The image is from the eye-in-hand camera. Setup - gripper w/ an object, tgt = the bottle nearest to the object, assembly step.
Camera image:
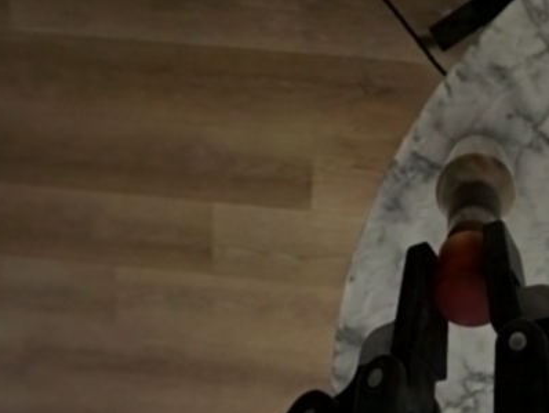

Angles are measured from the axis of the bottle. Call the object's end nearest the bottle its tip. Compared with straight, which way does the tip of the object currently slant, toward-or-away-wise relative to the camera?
Toward the camera

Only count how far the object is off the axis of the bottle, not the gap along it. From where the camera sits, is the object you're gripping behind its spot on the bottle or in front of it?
Behind
